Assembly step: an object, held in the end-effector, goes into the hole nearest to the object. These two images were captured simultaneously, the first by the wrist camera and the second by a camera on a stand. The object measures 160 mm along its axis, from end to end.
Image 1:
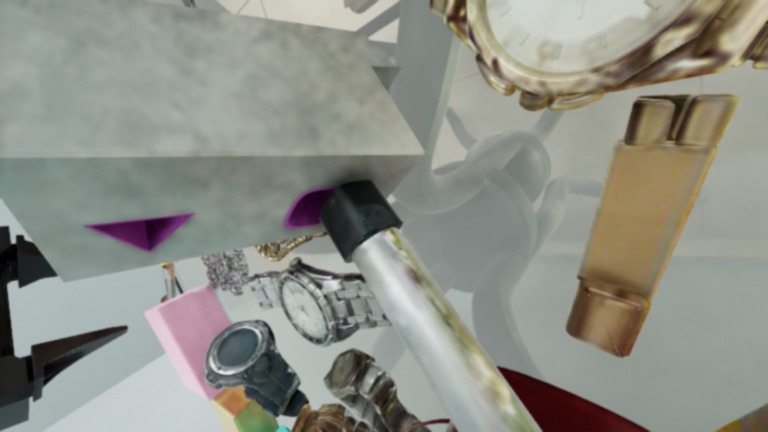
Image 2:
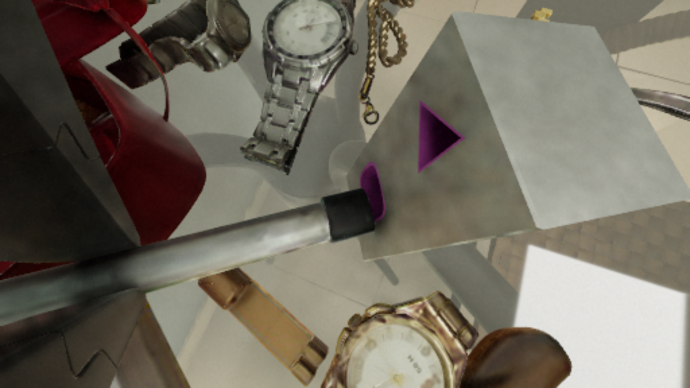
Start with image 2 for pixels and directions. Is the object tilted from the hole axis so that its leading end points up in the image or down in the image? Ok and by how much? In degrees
up, 7°

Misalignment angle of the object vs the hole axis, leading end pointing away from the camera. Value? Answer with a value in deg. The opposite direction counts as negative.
-3

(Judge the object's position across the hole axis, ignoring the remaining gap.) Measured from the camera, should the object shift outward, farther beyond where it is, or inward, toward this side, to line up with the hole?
Inward

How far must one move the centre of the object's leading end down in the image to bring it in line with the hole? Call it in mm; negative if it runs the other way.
-5.2

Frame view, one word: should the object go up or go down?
up
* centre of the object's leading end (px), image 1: (344, 198)
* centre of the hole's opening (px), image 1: (320, 208)
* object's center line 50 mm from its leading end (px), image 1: (474, 393)
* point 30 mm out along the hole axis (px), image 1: (370, 323)
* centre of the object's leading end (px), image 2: (367, 210)
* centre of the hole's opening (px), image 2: (371, 193)
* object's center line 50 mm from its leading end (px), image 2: (204, 253)
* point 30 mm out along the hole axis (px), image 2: (272, 205)
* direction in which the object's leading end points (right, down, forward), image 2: [0.95, -0.23, 0.23]
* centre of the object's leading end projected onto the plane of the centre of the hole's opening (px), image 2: (368, 210)
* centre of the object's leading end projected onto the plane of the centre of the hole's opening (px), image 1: (344, 196)

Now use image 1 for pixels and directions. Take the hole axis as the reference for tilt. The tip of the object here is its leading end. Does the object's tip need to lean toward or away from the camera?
It needs to lean toward the camera.

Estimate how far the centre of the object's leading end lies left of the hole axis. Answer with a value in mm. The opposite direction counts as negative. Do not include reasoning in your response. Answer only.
-6.4

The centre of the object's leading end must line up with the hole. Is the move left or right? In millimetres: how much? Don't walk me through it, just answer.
left, 6.4 mm
